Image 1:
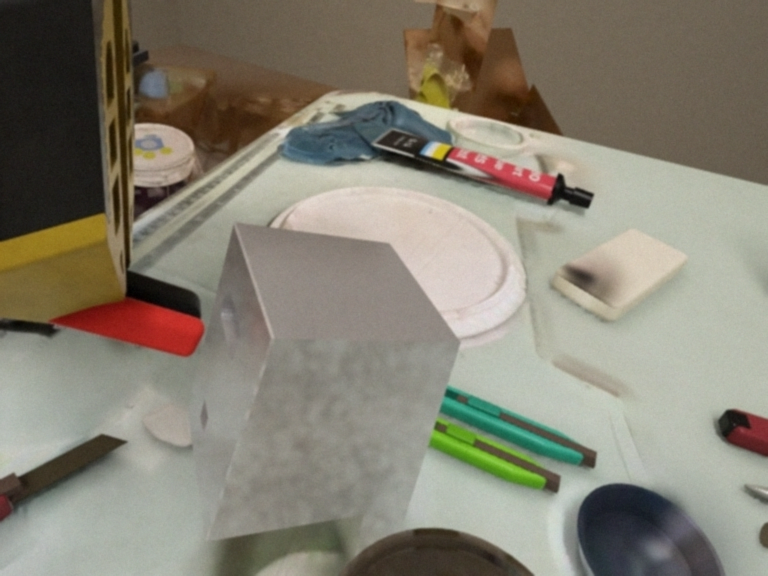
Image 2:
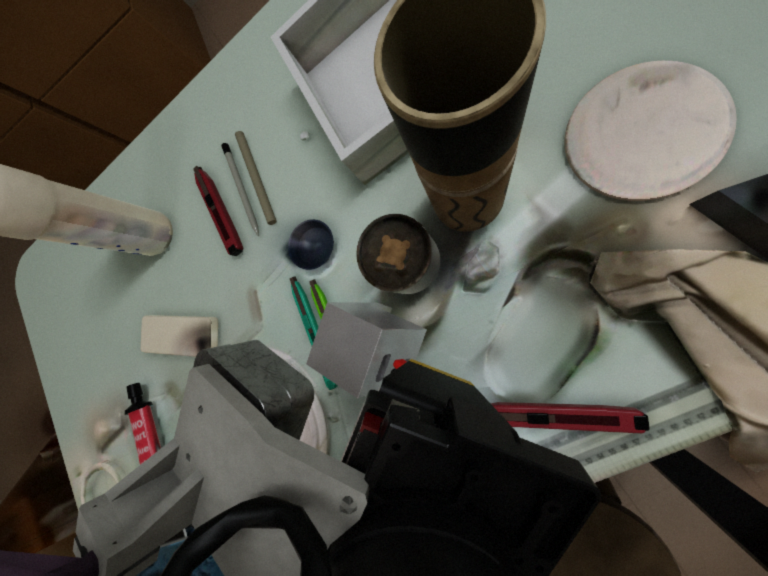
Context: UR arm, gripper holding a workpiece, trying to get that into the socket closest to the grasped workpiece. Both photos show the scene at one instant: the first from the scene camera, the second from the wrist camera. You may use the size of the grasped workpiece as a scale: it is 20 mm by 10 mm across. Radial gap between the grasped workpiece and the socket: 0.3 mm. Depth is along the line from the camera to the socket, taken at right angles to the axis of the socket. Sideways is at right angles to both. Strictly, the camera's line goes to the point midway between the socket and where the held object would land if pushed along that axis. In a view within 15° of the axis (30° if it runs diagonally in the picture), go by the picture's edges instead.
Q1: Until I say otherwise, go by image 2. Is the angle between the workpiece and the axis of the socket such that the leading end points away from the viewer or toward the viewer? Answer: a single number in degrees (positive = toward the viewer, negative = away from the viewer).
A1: -10
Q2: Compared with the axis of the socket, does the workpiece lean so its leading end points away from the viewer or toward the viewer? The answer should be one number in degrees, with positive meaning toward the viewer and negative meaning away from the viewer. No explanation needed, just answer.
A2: -10
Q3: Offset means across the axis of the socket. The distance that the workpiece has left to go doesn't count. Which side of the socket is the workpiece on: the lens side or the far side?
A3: the lens side
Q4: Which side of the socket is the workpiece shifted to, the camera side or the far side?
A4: The camera side, 1.7 mm.
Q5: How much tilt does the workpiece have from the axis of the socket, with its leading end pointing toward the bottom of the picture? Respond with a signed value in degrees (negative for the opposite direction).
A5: -11
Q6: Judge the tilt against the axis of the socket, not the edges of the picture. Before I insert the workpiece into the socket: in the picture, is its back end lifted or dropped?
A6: Dropped
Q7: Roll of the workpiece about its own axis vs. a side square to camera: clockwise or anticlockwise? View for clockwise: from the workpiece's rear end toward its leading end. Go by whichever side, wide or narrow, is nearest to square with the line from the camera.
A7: anticlockwise
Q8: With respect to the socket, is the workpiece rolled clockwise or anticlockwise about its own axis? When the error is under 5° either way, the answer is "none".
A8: anticlockwise
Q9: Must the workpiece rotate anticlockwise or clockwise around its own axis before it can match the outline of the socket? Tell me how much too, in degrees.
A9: 6° clockwise
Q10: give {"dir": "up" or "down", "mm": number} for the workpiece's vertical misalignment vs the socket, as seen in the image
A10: {"dir": "up", "mm": 2.3}
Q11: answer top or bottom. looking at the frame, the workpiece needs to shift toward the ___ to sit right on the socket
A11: bottom
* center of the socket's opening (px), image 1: (229, 322)
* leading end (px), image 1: (198, 325)
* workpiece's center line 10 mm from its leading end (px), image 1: (158, 313)
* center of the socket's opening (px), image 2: (383, 368)
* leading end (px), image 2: (393, 370)
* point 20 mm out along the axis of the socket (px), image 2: (407, 381)
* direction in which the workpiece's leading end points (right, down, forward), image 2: [-0.62, -0.40, 0.67]
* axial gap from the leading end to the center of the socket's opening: 8.3 mm
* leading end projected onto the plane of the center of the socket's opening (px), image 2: (383, 364)
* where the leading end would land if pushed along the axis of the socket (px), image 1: (232, 326)
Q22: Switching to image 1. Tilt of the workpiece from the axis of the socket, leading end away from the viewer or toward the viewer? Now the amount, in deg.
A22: 2° away
